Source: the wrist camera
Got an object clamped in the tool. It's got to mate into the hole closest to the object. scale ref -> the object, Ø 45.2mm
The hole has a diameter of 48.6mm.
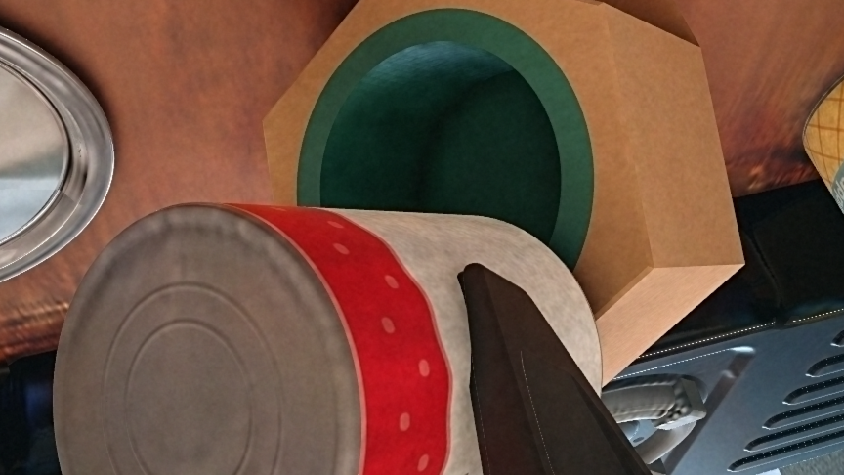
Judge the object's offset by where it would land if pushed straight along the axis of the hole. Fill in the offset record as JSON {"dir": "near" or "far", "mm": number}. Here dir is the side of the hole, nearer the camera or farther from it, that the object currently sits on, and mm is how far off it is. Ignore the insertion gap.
{"dir": "near", "mm": 10.6}

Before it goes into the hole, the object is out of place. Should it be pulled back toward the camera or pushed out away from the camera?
Pushed out

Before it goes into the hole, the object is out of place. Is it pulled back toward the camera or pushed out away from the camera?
Pulled back

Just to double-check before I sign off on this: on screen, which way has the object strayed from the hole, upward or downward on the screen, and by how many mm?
Downward, 28.6 mm
